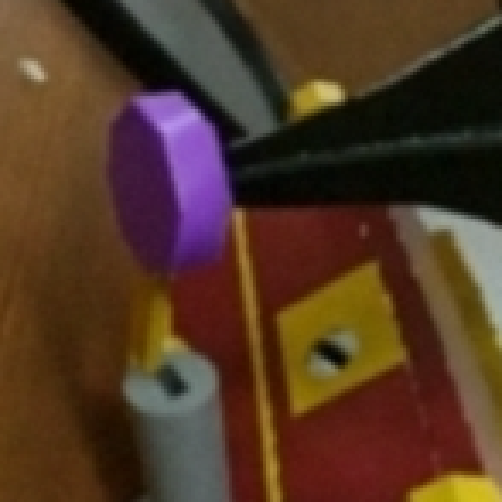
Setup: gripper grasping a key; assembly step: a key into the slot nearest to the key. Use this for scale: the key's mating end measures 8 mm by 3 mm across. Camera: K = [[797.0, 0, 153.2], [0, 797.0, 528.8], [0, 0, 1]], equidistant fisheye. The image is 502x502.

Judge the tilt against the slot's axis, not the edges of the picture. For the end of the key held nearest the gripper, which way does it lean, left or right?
right
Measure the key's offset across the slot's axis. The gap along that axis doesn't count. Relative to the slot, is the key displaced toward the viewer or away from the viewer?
Away from the viewer
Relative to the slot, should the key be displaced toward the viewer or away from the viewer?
Toward the viewer
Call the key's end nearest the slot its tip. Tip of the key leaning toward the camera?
No
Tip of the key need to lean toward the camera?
Yes
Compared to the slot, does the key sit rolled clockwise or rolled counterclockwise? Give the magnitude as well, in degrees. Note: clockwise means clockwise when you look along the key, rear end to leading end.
Hard to tell from this view: somewhere between 15 degrees clockwise and 13 degrees counterclockwise. I'd look again from closer, or from another side.
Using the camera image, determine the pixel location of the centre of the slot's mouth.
(170, 380)
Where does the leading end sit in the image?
(142, 366)
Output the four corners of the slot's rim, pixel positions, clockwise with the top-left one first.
(149, 370), (169, 362), (191, 390), (170, 399)
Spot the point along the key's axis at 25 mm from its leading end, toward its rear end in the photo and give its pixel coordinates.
(154, 263)
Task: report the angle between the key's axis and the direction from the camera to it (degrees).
43
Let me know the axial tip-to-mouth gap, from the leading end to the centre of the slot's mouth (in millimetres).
1.9
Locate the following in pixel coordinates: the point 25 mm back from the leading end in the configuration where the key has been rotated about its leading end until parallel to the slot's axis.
(120, 255)
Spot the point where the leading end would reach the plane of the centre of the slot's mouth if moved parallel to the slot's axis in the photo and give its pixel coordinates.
(144, 373)
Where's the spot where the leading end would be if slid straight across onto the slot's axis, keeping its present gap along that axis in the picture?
(168, 373)
